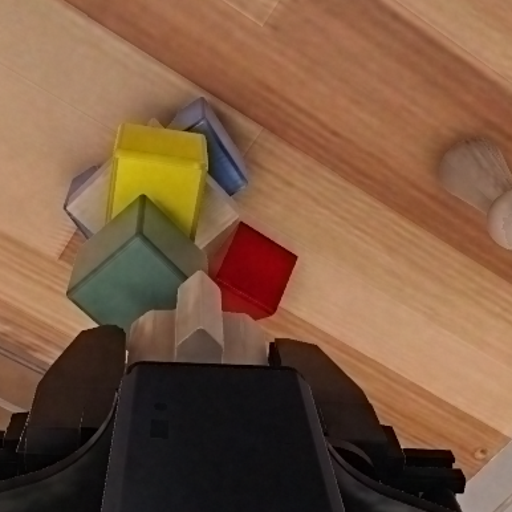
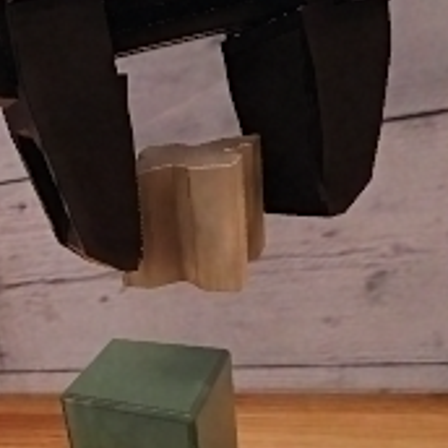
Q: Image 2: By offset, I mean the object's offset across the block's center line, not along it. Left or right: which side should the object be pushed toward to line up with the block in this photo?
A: left
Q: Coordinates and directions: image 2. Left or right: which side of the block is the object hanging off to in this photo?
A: right
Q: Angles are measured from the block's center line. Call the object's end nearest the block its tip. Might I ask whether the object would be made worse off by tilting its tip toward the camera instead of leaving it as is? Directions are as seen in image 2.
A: No
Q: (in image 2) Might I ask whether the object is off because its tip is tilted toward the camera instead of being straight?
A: No
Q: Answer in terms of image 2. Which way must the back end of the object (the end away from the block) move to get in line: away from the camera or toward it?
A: Away from the camera
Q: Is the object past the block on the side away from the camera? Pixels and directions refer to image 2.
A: Yes
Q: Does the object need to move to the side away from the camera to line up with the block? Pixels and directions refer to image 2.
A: No
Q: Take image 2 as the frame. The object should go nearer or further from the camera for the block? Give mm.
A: Nearer, 9.8 mm.
